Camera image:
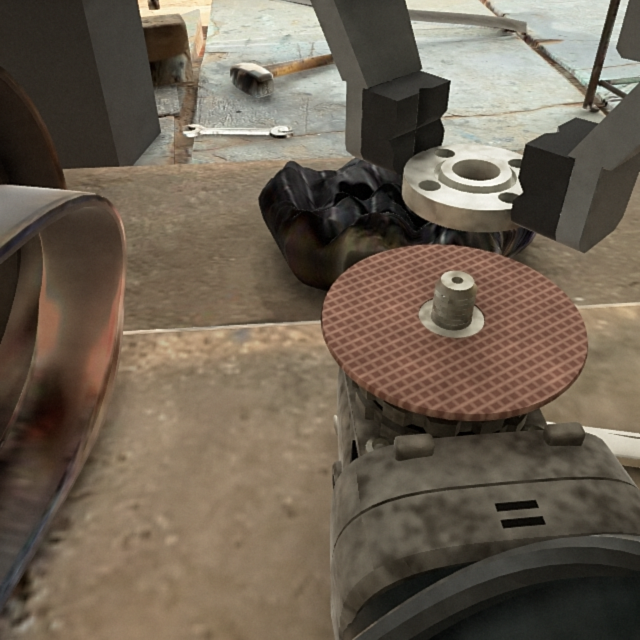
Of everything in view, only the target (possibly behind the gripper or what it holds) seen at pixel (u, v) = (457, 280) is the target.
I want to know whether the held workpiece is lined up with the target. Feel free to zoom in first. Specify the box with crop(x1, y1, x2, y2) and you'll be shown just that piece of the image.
crop(380, 140, 590, 350)
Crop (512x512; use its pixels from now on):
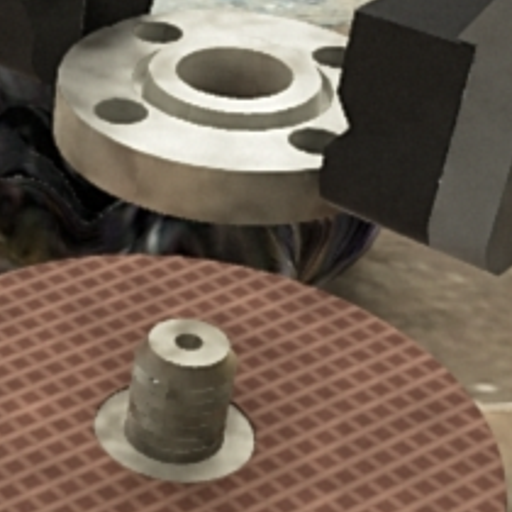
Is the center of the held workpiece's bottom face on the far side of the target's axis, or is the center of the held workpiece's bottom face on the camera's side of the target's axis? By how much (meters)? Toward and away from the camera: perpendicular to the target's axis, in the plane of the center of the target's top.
far side, 0.0026 m
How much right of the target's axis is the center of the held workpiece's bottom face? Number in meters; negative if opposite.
0.0001
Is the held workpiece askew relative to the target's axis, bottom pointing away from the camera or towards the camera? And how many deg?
0°
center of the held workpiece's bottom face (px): [224, 135]
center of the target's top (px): [188, 342]
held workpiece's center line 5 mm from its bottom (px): [232, 83]
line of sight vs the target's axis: 54°
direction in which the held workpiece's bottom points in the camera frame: [0.01, 0.77, 0.64]
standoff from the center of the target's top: 0.0207 m
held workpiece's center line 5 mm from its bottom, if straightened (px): [233, 83]
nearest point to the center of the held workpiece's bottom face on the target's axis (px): [221, 149]
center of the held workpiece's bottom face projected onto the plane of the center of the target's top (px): [192, 326]
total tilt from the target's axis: 0°
